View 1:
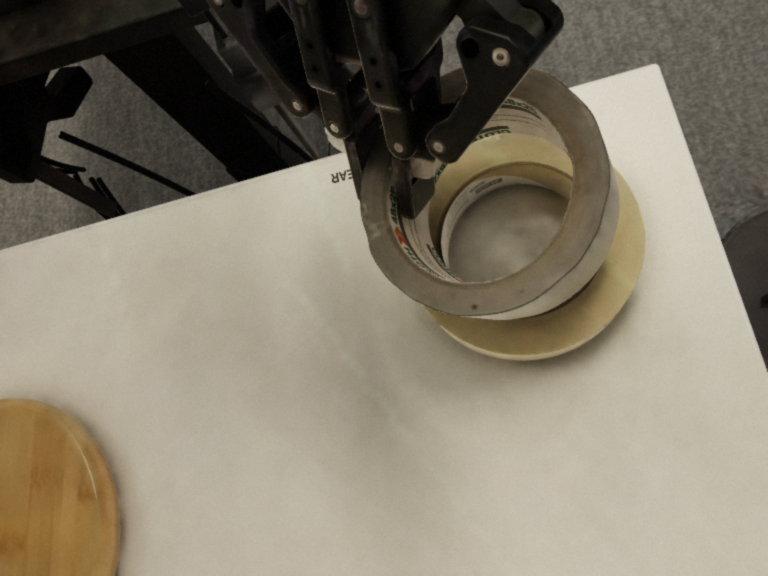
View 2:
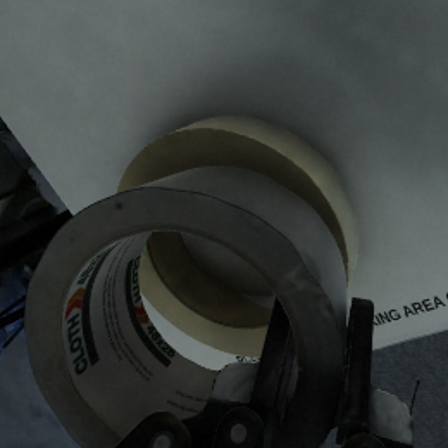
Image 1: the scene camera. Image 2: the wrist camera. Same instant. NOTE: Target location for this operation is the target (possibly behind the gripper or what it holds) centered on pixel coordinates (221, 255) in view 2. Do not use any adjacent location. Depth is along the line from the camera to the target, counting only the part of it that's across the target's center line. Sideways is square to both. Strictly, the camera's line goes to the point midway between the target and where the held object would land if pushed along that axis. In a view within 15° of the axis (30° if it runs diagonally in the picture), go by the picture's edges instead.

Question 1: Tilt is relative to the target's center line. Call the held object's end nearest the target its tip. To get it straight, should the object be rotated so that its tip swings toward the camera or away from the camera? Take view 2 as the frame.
Toward the camera
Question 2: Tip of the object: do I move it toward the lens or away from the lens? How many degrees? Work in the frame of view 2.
Toward the lens, 15°
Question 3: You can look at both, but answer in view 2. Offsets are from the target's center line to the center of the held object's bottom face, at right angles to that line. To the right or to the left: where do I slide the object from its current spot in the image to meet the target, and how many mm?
To the left, 9.7 mm
